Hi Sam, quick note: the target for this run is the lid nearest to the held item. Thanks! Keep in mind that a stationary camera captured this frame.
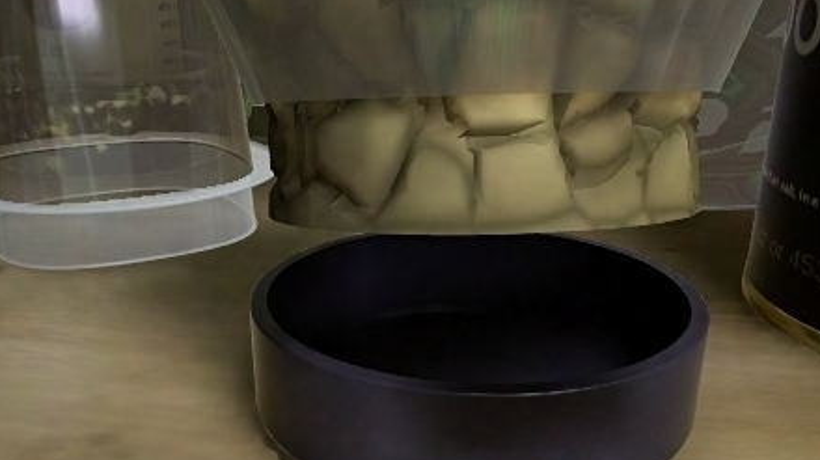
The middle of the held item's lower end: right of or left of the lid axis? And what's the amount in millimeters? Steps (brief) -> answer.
Bottom at (481, 209), lid at (476, 290)
Gap along the axis ≈ 12.8 mm
Pushed straight in, it lands at (478, 297)
Its miss has a component of 2.3 px right
Scale that way ≈ 7.04 px/mm
Offset = 2.3 / 7.04 = 0.3 mm
Answer: 0.3 mm right

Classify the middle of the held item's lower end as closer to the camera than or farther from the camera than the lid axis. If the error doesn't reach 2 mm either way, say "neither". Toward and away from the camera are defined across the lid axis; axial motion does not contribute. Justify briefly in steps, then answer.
Bottom at (481, 209), lid at (476, 290)
Gap along the axis ≈ 12.8 mm
Pushed straight in, it lands at (478, 297)
Its miss has a component of 6.8 px closer to the camera
Scale that way ≈ 2.54 px/mm
Offset = 6.8 / 2.54 = 2.7 mm
Answer: closer

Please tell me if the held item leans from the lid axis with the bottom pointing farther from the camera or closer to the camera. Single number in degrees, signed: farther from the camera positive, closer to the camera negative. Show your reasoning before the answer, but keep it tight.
If it were straight, the held item would be seen about 74° from end-on
It's seen about 84° from end-on
Its tail end leans 84 - 74 = 10° farther from the camera, so its bottom points closer to the camera
Answer: -10
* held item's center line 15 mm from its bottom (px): (481, 94)
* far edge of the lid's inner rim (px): (478, 228)
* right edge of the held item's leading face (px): (697, 207)
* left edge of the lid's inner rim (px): (270, 282)
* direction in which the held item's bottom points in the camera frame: [0.02, 0.97, 0.23]
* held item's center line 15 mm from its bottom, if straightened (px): (486, 96)
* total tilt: 11°
